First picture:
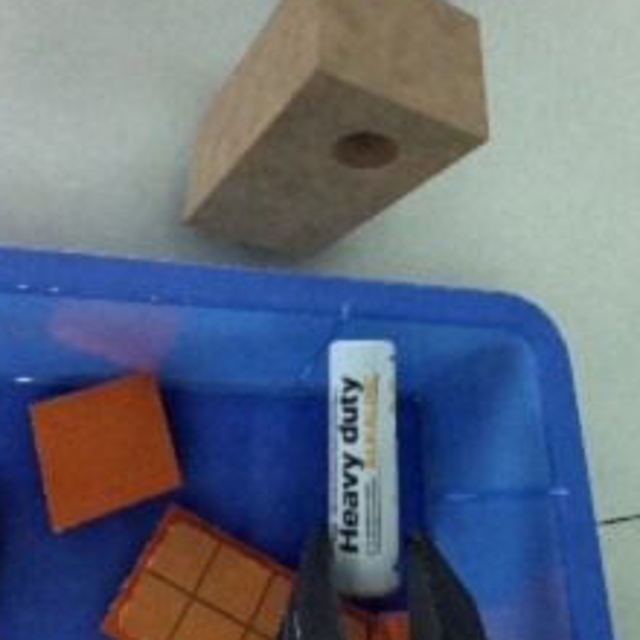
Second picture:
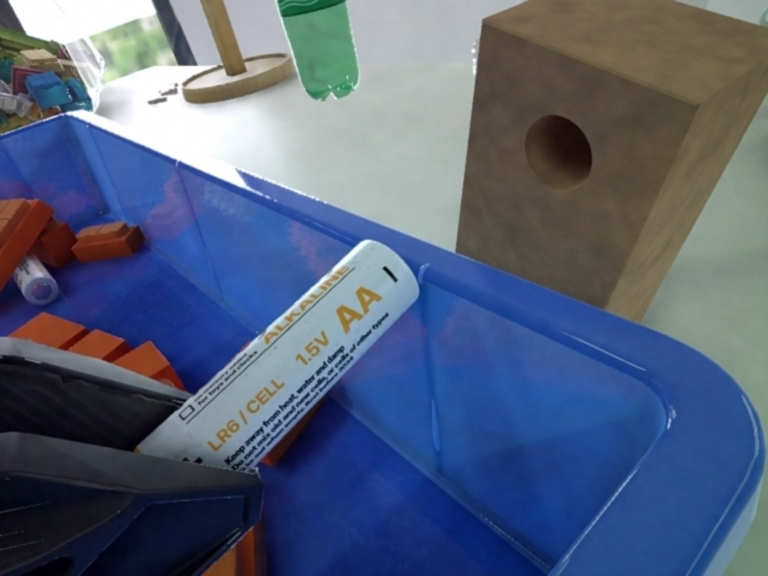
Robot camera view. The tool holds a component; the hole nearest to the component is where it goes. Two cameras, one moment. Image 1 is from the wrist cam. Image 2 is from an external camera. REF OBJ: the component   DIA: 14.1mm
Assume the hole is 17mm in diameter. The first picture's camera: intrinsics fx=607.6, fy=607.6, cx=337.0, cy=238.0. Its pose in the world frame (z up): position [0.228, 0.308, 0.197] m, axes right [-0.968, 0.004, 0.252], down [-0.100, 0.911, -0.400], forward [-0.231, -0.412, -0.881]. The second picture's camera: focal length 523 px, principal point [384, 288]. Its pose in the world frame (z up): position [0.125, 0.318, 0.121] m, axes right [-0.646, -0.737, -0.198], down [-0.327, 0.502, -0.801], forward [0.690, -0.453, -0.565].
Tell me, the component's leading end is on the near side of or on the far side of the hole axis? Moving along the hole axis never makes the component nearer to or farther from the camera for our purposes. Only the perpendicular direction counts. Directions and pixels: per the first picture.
Far side
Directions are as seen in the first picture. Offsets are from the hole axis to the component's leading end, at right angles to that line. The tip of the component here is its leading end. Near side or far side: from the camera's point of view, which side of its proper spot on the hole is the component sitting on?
Far side
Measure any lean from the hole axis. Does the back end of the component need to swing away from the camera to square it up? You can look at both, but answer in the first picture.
No
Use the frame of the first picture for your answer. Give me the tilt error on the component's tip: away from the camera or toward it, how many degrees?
Toward the camera, 11°
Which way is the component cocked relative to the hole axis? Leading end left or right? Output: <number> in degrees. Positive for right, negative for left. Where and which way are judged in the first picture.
-1
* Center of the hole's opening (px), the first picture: [364, 151]
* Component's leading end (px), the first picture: [361, 342]
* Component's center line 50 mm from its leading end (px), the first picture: [364, 592]
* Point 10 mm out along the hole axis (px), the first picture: [364, 186]
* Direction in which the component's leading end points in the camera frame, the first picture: [0.00, -0.97, 0.24]
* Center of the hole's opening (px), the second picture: [556, 153]
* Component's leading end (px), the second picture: [390, 269]
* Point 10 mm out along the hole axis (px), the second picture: [527, 172]
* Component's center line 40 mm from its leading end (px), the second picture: [215, 439]
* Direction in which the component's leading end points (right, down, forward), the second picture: [0.66, -0.65, 0.38]
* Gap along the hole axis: 48.5 mm
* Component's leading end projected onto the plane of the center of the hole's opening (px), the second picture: [558, 163]
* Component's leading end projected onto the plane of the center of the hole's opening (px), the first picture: [364, 156]
